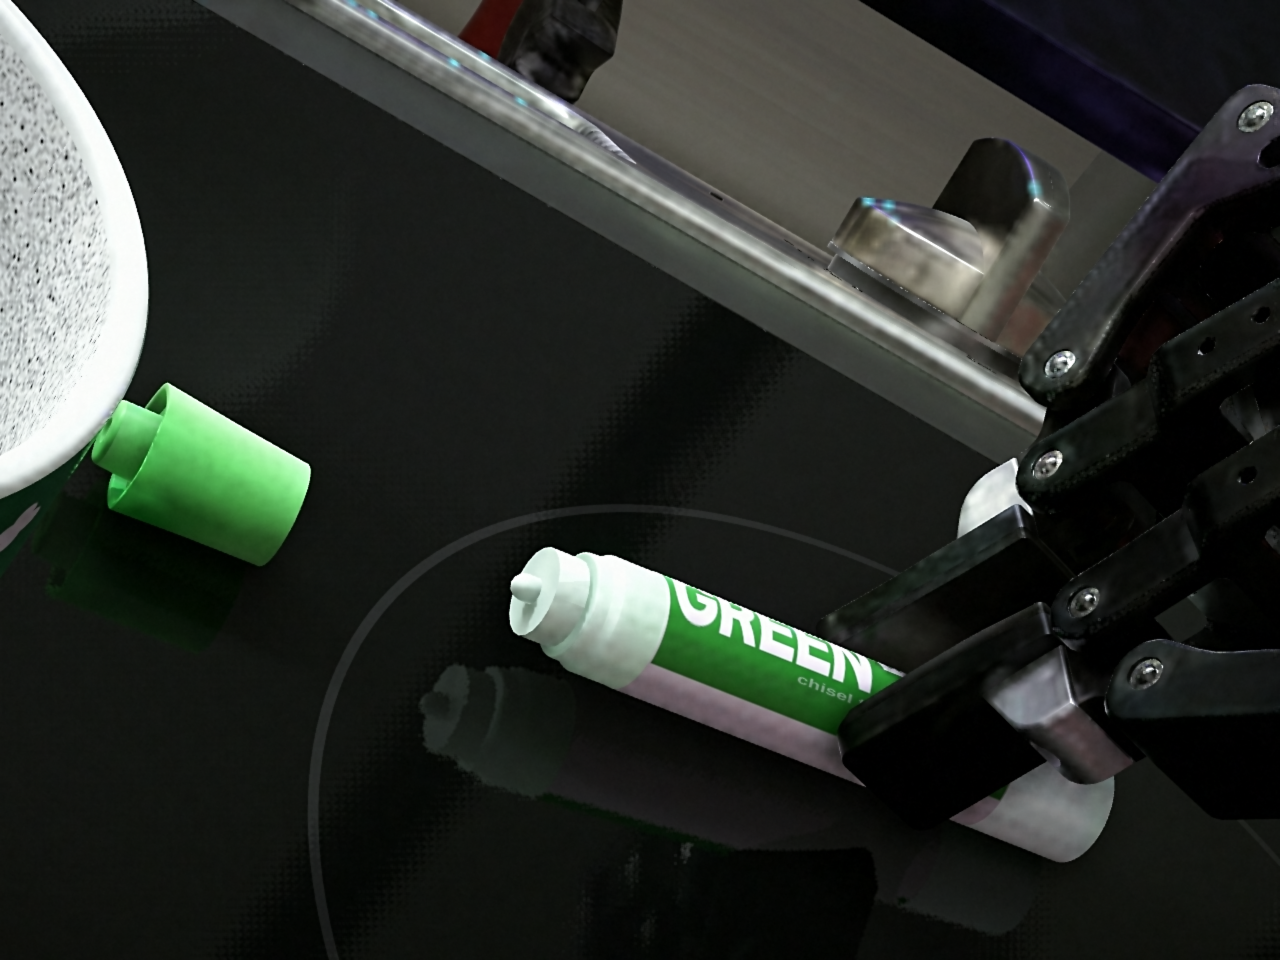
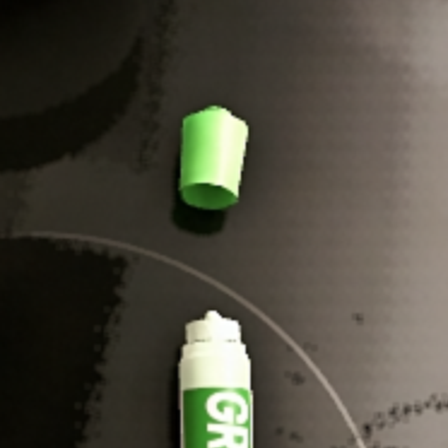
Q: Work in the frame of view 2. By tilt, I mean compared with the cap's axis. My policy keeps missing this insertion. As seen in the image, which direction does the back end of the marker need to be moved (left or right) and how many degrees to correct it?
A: Left, 9 degrees

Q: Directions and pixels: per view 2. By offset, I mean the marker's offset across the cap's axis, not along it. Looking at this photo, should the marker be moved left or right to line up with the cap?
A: It should be moved left.

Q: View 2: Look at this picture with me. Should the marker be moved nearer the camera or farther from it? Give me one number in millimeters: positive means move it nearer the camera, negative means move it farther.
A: -3.3 mm

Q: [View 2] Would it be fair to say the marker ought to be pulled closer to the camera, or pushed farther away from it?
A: pushed

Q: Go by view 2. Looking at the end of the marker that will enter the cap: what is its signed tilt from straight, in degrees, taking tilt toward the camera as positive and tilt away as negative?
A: 3°

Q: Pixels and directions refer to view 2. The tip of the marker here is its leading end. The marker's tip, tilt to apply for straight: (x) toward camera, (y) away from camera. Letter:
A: y

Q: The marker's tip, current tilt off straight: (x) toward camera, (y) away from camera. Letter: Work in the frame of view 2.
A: x
